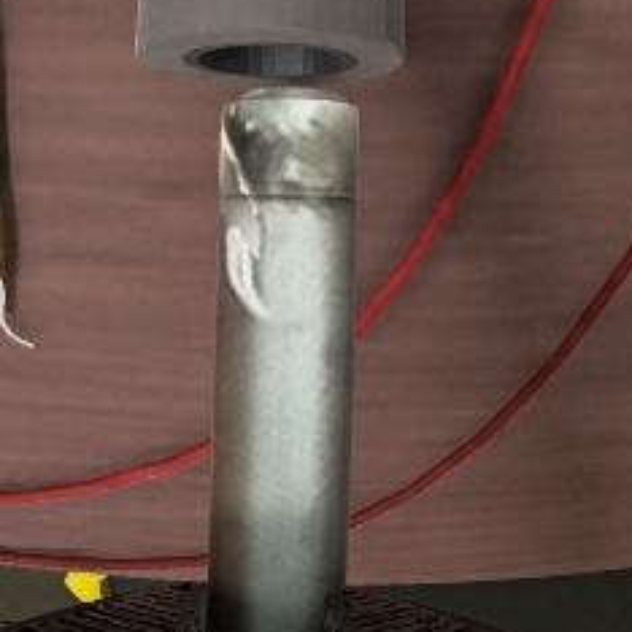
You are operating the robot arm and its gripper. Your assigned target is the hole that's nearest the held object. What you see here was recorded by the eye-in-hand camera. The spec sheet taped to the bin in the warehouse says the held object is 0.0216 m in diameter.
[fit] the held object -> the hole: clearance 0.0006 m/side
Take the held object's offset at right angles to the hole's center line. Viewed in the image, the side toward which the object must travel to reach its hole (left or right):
Left
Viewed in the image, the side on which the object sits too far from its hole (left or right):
Right
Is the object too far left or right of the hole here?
right
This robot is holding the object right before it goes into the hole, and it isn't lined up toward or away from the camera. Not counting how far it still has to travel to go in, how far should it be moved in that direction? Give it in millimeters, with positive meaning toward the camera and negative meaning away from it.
+5.2 mm
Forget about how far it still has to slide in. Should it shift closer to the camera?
Yes
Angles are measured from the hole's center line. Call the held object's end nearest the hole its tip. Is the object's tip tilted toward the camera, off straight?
Yes.
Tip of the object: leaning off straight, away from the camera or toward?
Toward
